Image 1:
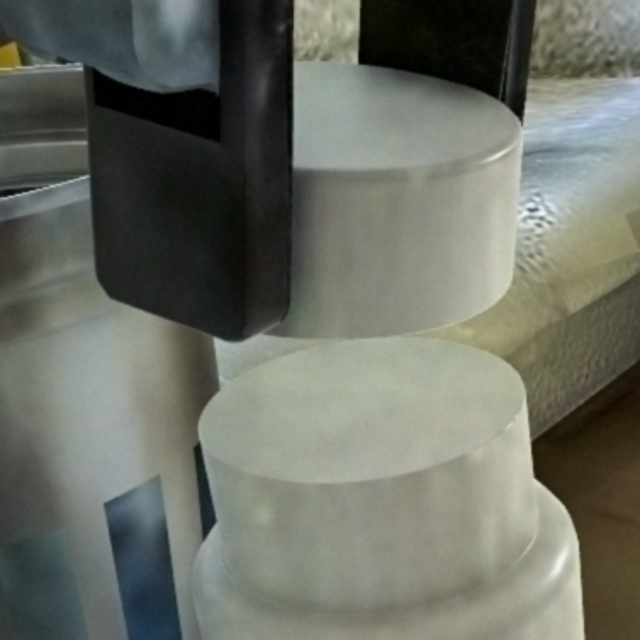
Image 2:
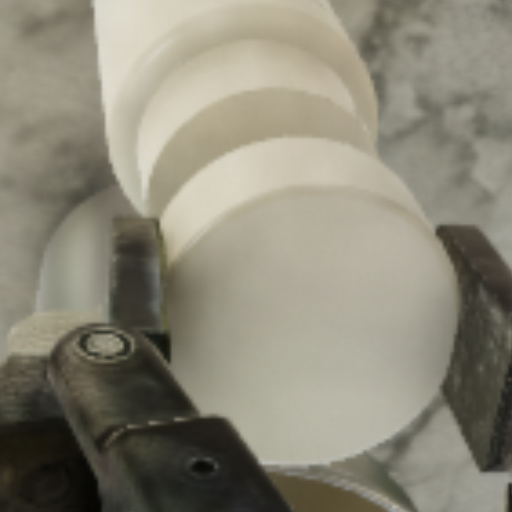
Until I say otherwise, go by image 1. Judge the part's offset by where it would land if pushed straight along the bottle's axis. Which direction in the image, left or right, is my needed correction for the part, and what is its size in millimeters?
Right, 2 mm
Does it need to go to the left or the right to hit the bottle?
right
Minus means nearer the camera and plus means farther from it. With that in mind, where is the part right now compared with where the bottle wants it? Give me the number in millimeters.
+1 mm
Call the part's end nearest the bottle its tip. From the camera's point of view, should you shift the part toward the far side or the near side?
The near side
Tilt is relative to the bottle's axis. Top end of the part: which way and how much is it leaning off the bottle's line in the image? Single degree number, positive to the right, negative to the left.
9°
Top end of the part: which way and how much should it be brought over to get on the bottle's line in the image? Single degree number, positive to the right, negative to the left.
-9°
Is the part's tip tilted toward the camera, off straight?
No.
